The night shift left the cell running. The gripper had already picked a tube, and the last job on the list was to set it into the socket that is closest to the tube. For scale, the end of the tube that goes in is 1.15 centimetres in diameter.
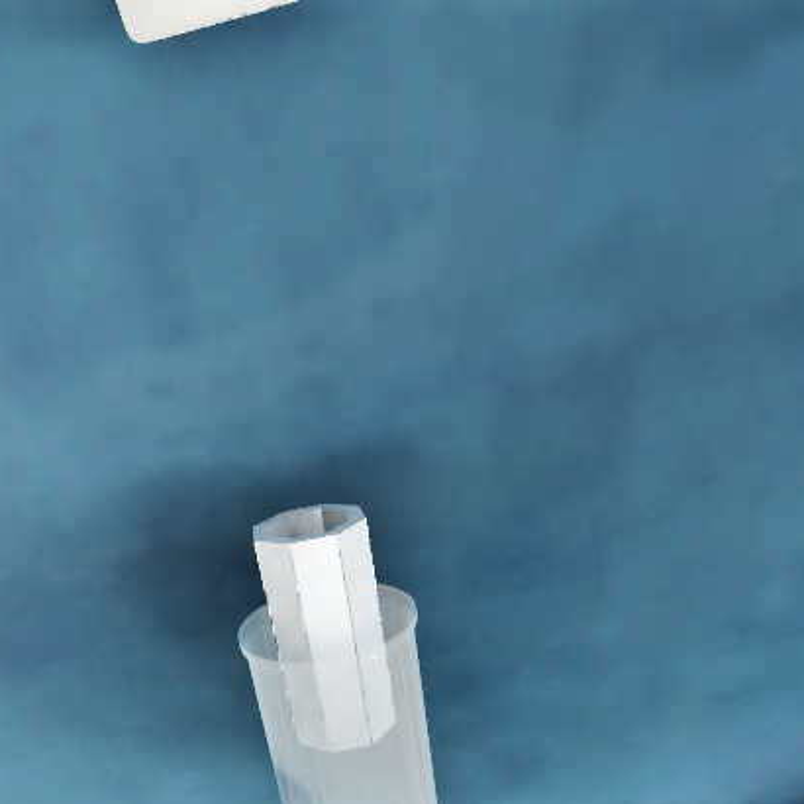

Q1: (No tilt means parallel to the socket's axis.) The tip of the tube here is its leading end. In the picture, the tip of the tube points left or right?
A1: right
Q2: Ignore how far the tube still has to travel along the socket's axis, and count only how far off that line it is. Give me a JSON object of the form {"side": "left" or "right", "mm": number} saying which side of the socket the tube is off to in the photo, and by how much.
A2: {"side": "left", "mm": 3}
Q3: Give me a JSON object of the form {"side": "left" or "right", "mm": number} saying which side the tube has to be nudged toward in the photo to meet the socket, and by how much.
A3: {"side": "right", "mm": 3}
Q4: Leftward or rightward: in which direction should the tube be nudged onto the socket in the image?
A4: Rightward
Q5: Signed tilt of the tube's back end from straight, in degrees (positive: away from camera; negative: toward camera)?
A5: -14°
